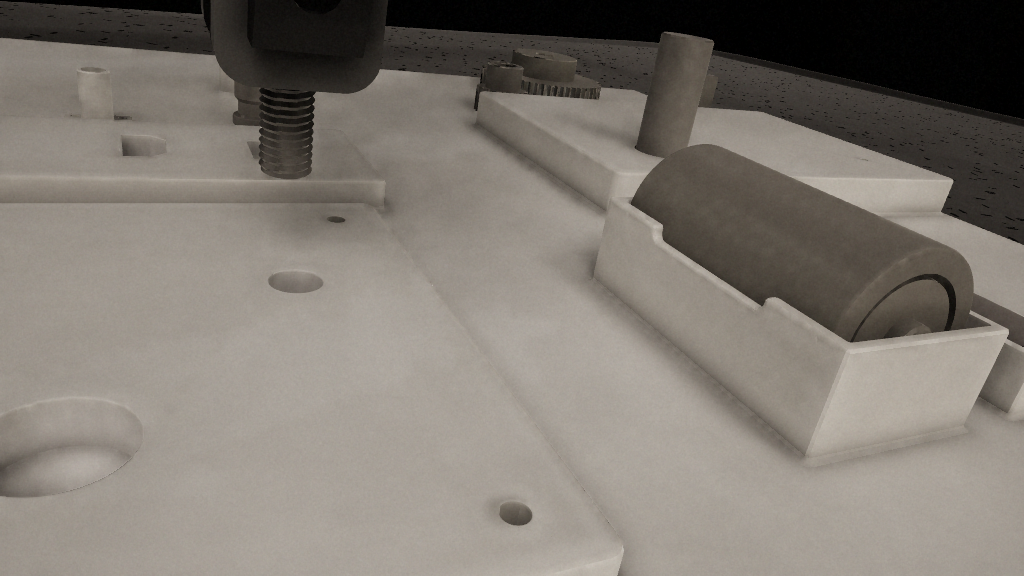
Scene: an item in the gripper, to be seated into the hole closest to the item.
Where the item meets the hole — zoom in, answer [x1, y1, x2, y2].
[120, 40, 460, 380]
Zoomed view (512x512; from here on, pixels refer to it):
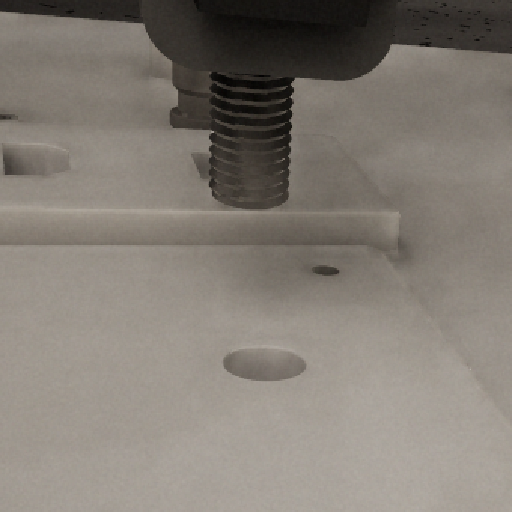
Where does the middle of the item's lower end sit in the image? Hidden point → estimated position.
(249, 194)
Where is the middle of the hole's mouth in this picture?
(265, 362)
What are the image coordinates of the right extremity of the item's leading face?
(288, 197)
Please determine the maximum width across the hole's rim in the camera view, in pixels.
82 px
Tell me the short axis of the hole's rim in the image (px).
34 px
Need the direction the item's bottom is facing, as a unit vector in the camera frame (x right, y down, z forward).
[-0.18, 0.86, 0.48]
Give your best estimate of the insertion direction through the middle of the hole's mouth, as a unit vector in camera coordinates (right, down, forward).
[-0.15, 0.90, 0.41]
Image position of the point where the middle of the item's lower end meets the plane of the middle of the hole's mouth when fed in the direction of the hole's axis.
(245, 352)
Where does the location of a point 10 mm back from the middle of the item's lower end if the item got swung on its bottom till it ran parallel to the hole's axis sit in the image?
(250, 101)
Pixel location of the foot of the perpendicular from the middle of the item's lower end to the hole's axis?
(269, 202)
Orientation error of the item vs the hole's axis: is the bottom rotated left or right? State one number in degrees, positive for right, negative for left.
-1
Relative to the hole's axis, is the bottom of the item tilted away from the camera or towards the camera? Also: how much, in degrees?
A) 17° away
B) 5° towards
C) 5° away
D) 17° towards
C
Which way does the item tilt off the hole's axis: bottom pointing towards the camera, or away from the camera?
Away
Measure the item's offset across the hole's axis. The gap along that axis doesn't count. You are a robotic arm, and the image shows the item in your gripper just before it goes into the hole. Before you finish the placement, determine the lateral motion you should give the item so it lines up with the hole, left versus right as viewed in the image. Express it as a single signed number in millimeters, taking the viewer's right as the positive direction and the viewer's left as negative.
+2.1 mm
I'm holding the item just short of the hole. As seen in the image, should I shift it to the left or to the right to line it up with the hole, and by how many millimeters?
To the right, 2.1 mm
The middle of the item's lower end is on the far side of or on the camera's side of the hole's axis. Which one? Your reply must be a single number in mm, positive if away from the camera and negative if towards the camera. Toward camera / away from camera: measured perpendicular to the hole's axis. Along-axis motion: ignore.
+2.5
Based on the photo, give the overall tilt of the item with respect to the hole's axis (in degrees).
5°
